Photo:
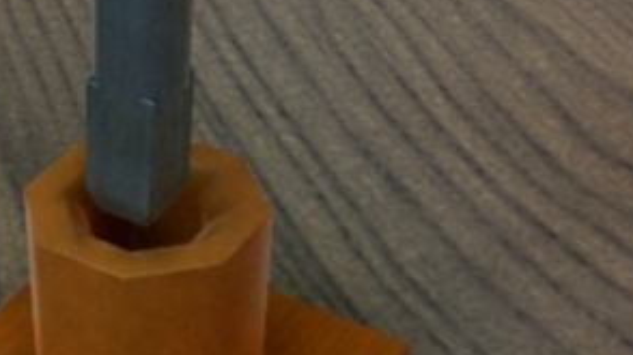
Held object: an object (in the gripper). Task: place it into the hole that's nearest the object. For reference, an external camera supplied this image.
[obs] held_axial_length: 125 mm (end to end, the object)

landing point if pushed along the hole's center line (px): [137, 229]
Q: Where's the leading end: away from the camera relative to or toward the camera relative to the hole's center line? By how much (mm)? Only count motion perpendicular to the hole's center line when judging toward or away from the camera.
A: 5.6 mm toward
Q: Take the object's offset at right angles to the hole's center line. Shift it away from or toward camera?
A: Away
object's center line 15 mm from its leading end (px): [140, 82]
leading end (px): [137, 205]
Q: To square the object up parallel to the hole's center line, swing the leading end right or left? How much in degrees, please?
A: 1.2 degrees right
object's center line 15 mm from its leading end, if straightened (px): [137, 82]
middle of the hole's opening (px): [146, 198]
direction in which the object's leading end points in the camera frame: [0.00, 0.77, 0.64]
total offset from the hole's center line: 5.7 mm
